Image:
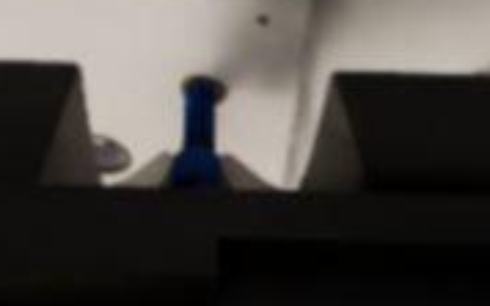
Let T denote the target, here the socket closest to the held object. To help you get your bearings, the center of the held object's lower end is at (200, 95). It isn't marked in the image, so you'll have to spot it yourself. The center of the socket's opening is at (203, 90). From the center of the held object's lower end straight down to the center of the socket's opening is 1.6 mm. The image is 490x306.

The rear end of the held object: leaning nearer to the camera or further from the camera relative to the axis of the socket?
Nearer

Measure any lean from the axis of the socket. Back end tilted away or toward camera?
toward

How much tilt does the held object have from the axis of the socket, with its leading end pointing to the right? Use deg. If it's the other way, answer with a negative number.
-5

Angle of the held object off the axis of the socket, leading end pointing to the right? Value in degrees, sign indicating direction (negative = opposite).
-5
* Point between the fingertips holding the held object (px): (193, 168)
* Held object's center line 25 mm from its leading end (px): (196, 183)
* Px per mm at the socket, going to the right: 3.9
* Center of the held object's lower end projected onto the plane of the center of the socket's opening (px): (201, 89)
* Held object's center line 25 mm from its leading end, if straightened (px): (184, 192)
